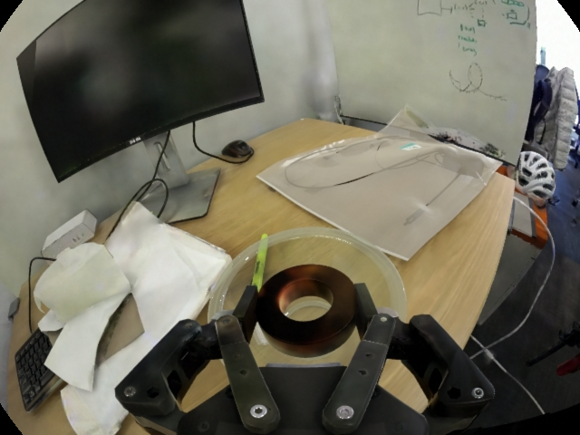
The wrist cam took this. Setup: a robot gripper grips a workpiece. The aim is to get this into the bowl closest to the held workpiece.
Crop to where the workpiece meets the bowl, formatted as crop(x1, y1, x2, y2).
crop(180, 85, 530, 435)
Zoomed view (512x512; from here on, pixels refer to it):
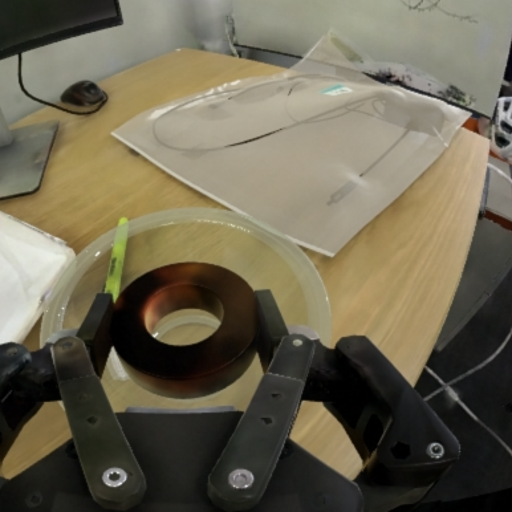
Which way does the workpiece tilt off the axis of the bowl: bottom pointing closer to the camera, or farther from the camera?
closer
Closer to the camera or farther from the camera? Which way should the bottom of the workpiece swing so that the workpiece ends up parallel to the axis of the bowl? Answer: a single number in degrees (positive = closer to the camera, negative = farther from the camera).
-9
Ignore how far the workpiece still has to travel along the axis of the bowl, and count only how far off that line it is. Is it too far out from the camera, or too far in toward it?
Too far in toward the camera, 33.7 mm.
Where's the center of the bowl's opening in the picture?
(183, 309)
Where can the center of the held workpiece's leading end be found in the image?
(187, 337)
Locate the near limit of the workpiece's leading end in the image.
(201, 398)
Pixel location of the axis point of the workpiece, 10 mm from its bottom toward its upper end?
(185, 324)
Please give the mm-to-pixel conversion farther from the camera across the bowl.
1.4
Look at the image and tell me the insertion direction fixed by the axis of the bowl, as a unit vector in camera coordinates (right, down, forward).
[0.16, 0.76, 0.63]
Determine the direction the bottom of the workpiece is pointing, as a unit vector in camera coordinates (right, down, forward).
[0.15, 0.85, 0.50]
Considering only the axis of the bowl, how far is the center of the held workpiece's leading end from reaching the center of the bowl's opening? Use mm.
29.2 mm
